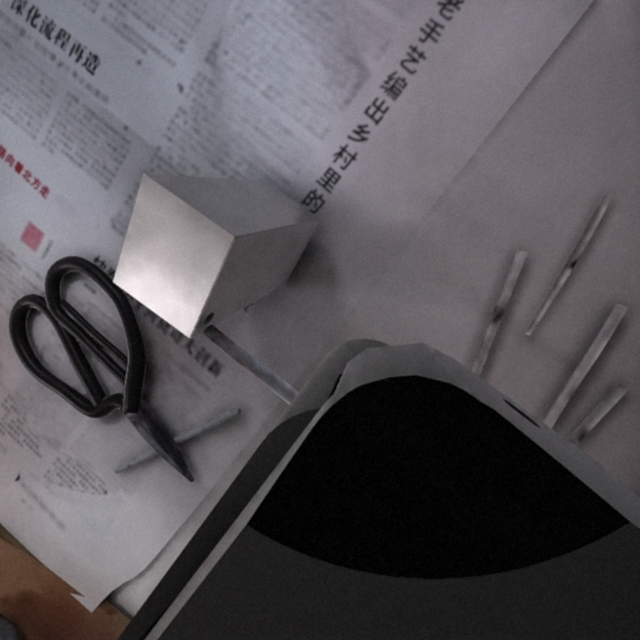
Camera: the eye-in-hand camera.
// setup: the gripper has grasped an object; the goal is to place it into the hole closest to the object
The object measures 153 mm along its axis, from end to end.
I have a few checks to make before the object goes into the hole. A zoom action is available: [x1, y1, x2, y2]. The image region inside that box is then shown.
[180, 290, 280, 390]
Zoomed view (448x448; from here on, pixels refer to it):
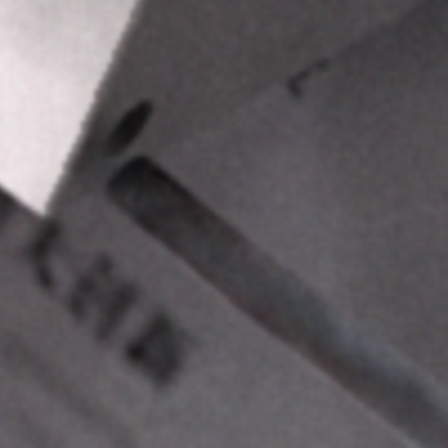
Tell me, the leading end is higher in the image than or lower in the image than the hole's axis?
Lower
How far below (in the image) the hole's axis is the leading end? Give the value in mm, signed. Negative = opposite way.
+3.2
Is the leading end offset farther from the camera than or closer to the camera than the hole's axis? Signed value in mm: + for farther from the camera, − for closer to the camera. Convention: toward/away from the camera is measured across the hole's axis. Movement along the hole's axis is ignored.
+2.5
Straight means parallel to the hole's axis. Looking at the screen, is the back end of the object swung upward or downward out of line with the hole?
downward
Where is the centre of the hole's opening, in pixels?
(128, 129)
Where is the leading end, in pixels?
(124, 176)
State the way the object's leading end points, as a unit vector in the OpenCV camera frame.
[-0.80, -0.59, 0.13]
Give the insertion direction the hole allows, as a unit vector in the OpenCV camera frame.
[-0.82, -0.57, 0.08]
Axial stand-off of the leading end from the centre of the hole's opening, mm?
1.3 mm
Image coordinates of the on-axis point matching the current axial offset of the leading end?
(141, 138)
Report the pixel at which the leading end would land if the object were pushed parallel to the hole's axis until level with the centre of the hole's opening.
(111, 166)
